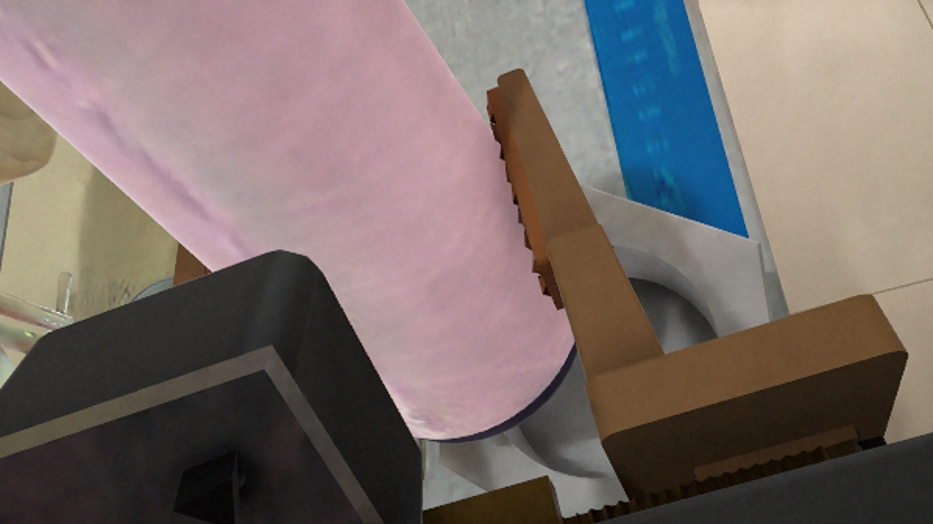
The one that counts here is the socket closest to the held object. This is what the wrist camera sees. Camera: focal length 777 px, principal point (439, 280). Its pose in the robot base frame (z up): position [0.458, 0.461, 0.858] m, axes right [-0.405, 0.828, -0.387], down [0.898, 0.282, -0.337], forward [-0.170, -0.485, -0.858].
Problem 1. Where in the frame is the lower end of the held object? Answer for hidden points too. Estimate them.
(469, 330)

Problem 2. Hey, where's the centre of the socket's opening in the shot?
(593, 356)

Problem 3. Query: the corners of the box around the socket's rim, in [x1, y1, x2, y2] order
[481, 245, 720, 478]

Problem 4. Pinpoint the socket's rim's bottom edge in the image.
(603, 478)

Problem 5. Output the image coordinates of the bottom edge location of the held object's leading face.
(463, 444)

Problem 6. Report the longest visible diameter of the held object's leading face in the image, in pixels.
235 px

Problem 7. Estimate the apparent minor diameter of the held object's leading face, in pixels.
194 px

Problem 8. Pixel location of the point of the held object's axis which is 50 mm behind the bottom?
(345, 186)

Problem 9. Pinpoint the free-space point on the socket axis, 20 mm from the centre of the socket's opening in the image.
(571, 329)

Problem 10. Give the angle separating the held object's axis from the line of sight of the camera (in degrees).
35 deg

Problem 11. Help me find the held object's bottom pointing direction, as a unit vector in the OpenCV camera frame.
[0.40, 0.48, 0.78]

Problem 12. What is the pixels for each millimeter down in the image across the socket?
4.6

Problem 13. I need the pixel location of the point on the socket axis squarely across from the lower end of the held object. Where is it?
(569, 327)

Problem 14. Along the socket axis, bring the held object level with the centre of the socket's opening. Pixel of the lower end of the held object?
(502, 357)

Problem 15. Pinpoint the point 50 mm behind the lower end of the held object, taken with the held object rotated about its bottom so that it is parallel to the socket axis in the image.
(346, 233)

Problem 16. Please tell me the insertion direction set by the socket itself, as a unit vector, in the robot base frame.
[0.00, 0.00, -1.00]

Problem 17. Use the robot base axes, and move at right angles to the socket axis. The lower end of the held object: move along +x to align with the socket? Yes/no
no

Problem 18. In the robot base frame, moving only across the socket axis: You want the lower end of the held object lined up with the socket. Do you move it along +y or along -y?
+y

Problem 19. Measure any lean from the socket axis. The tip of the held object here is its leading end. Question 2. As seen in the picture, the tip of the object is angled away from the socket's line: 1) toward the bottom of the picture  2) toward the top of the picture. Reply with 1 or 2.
1

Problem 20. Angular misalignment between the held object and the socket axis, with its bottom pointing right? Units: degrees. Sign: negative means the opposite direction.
1

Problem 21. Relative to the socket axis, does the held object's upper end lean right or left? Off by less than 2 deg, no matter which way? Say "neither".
neither

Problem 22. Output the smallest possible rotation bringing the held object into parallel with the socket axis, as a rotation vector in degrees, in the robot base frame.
[-5, 8, 0]

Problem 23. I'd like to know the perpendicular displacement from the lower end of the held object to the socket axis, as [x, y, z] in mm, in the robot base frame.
[-7.2, 19.1, 0.0]
